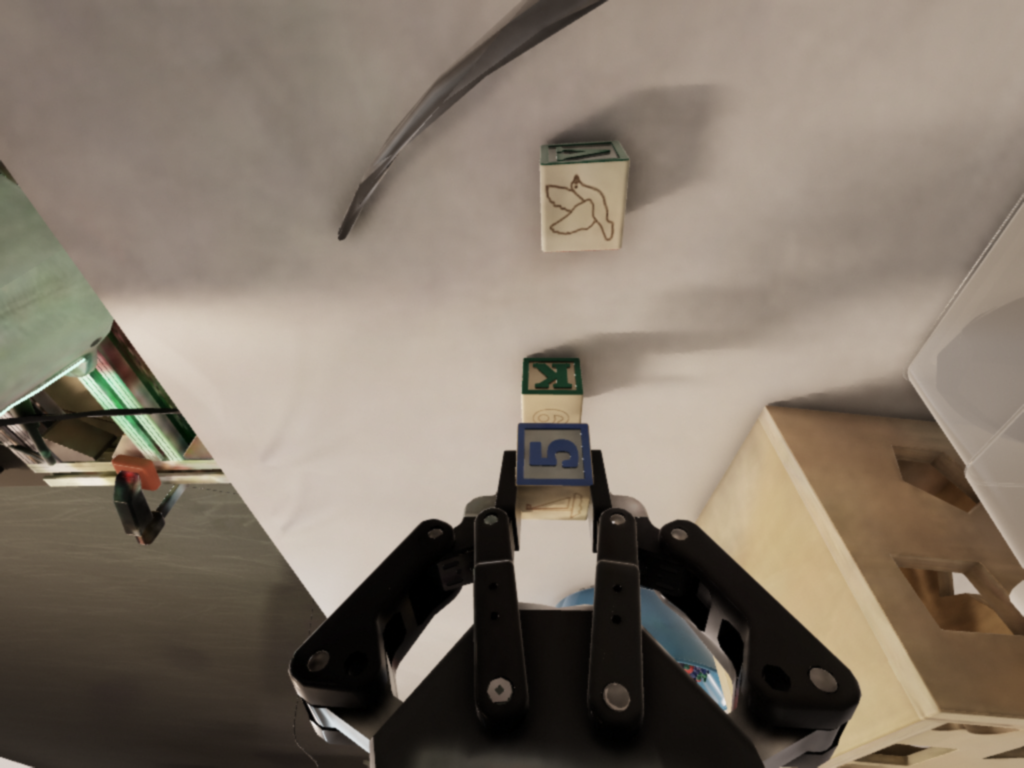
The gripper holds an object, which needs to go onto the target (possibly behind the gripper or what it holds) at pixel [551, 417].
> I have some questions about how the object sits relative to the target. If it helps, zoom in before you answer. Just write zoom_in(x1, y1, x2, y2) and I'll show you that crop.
zoom_in(450, 350, 640, 540)
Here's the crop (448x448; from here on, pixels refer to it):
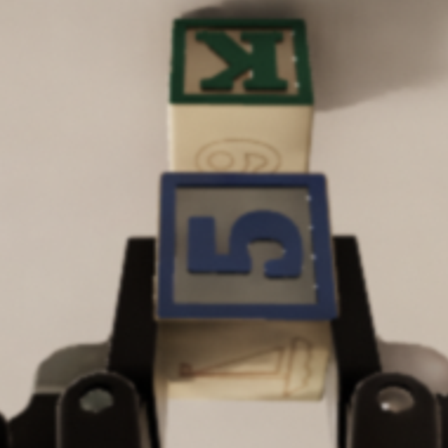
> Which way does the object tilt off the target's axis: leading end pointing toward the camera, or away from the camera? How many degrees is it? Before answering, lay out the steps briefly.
If it were straight, the object would be seen about 47° from end-on
It's seen about 57° from end-on
Its tail end leans 57 - 47 = 10° away from the camera, so its leading end points toward the camera
Answer: Toward, 10°
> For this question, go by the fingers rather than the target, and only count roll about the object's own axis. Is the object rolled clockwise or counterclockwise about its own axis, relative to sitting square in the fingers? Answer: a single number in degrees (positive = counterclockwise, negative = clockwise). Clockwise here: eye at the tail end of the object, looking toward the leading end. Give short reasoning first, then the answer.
Across its leading end, its midline runs from [161, 217] to [320, 219]
Square in the fingers, that would run from [161, 219] to [320, 217]
So it's rolled about 2° clockwise
Answer: -2
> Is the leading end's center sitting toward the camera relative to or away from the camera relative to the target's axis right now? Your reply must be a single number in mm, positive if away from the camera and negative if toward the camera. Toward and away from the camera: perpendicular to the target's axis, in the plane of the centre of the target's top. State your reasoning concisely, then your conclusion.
Leading end at [240, 218], target at [239, 159]
Gap along the axis ≈ 23.4 mm
Pushed straight on, it lands at [238, 134]
Its miss has a component of 25.2 px toward the camera
Scale that way ≈ 3.53 px/mm
Offset = 25.2 / 3.53 = 7.1 mm
Answer: -7.1
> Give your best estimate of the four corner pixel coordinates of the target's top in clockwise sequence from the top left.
[167, 103], [316, 104], [306, 211], [169, 210]
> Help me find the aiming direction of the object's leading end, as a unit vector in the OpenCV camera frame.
[0.04, -0.76, 0.65]
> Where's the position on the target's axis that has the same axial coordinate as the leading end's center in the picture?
[241, 243]
